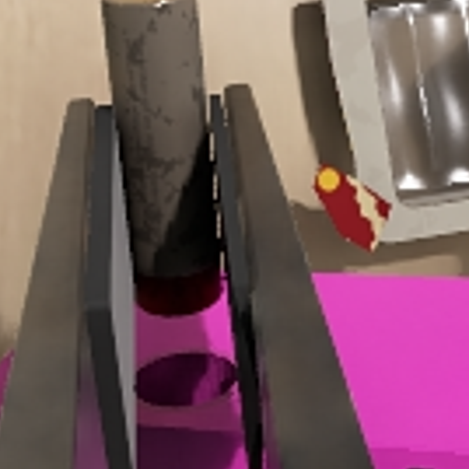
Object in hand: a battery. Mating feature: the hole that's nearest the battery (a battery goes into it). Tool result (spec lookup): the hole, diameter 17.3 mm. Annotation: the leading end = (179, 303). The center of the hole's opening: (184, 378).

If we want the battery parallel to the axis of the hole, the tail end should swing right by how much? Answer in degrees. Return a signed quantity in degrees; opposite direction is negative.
-1
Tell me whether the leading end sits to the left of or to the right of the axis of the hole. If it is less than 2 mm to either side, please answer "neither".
neither
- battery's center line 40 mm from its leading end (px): (154, 59)
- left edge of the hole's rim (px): (130, 385)
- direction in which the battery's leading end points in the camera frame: [0.08, 0.96, 0.27]
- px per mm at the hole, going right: 6.2
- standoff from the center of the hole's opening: 14.0 mm
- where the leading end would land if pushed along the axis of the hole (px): (188, 384)
